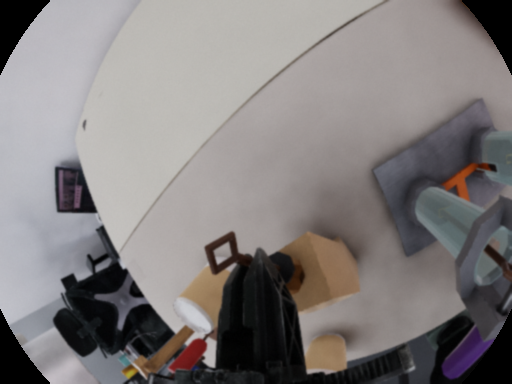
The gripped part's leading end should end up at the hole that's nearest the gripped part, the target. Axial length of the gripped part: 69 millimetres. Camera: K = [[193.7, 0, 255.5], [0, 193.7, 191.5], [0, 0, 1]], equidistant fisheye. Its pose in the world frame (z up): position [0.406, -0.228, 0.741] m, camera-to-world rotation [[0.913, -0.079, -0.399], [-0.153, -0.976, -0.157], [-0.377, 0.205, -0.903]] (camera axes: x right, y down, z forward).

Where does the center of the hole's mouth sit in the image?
[286, 276]

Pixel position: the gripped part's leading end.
[278, 269]

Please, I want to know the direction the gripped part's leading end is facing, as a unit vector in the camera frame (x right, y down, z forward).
[0.54, 0.45, 0.71]

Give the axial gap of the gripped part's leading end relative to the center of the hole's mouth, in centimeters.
0.8

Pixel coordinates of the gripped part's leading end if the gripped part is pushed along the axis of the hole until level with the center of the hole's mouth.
[285, 270]

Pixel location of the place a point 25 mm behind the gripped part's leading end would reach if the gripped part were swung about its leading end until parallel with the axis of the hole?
[252, 266]

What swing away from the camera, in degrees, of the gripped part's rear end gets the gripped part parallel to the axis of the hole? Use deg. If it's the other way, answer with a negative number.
13

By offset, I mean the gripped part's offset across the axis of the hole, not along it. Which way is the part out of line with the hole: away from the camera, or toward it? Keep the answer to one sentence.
It is out of line away from the camera.

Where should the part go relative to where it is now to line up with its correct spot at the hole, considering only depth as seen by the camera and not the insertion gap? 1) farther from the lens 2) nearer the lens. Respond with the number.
2

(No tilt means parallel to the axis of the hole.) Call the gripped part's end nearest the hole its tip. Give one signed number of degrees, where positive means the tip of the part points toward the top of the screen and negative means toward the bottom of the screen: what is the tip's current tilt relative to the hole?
-4

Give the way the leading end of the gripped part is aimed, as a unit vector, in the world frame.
[0.17, -0.63, -0.76]

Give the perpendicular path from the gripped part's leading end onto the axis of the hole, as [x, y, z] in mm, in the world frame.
[1.3, -3.2, 3.0]

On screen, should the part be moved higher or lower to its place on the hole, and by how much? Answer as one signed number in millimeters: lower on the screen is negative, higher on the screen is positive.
-4 mm

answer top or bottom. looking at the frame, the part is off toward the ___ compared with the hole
top

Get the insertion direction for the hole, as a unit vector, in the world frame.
[0.40, -0.54, -0.74]

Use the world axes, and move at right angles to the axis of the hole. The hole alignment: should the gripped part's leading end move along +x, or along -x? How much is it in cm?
0.1 cm +x
